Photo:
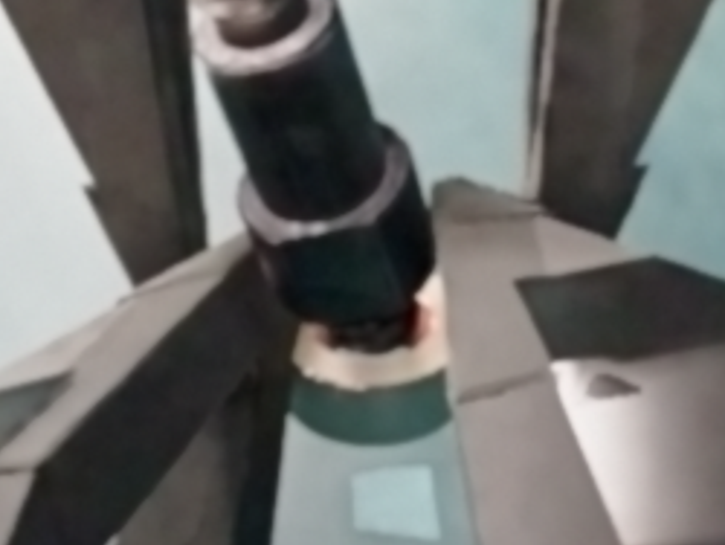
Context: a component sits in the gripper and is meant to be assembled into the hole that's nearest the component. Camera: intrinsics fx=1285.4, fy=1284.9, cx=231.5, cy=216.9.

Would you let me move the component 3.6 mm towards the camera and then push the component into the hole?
No. That move goes the wrong way. Swing the component's upper end 12 degrees right and 12 degrees away from the camera, pivoting on its lower end. Move the component 3.6 mm away from the camera. Then guide it straight in.
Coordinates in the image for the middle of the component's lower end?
(376, 324)
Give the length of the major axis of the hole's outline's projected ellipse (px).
122 px
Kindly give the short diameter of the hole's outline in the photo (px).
77 px
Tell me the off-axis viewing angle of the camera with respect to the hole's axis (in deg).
51 degrees
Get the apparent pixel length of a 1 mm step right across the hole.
7.9
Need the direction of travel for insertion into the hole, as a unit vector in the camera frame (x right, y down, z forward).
[0.09, 0.82, 0.56]
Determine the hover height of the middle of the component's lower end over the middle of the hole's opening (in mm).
2.3 mm
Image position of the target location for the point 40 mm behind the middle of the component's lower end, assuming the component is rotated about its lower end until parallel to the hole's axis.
(366, 30)
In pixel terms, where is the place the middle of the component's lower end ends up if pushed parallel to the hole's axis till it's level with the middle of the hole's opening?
(376, 338)
